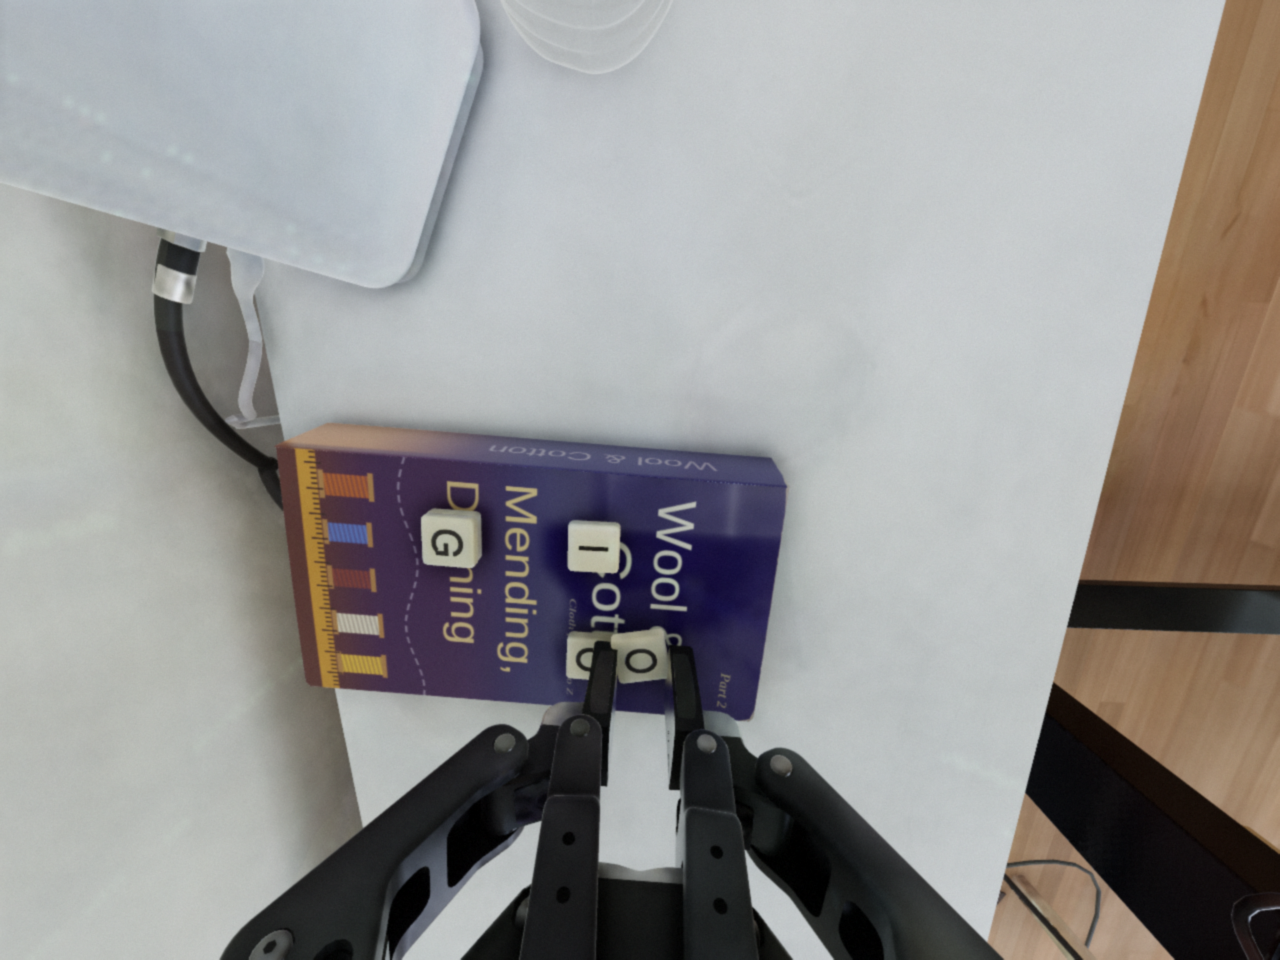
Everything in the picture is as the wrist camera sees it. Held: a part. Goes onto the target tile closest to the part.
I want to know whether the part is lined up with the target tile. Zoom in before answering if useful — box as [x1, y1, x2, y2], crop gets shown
[570, 540, 800, 770]
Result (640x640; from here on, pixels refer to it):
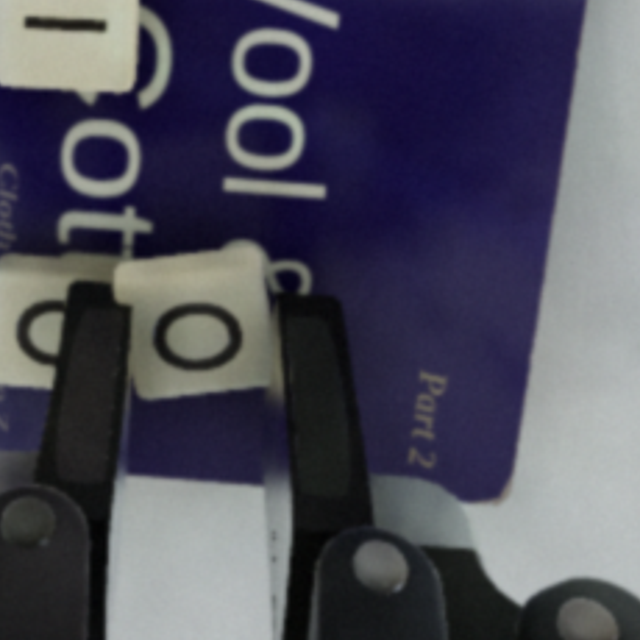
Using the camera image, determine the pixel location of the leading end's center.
(197, 313)
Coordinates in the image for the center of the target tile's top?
(56, 334)
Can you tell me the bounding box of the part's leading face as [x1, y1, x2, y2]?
[112, 243, 279, 380]
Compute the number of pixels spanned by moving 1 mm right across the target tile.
7.0
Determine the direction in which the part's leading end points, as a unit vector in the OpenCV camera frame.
[0.02, -0.31, 0.95]
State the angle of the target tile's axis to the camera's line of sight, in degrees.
37.0°
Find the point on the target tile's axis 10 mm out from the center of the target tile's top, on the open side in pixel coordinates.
(46, 382)
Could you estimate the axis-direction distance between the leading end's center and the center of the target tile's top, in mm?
10 mm
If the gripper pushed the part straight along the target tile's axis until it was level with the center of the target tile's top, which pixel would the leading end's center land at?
(198, 270)
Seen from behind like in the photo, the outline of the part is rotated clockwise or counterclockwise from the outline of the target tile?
counterclockwise
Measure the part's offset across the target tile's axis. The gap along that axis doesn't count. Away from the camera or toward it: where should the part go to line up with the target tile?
Away from it
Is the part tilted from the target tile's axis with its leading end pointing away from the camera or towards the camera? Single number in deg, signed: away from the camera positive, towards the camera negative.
-4.4
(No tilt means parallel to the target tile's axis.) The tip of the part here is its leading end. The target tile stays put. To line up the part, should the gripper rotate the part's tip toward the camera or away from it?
Rotate the tip 4.4° away from the camera.
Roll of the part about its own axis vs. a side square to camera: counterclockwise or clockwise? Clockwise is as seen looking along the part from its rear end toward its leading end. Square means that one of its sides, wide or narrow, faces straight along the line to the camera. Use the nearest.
counterclockwise
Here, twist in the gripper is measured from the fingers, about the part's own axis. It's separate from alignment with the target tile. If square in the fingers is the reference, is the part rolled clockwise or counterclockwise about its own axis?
counterclockwise
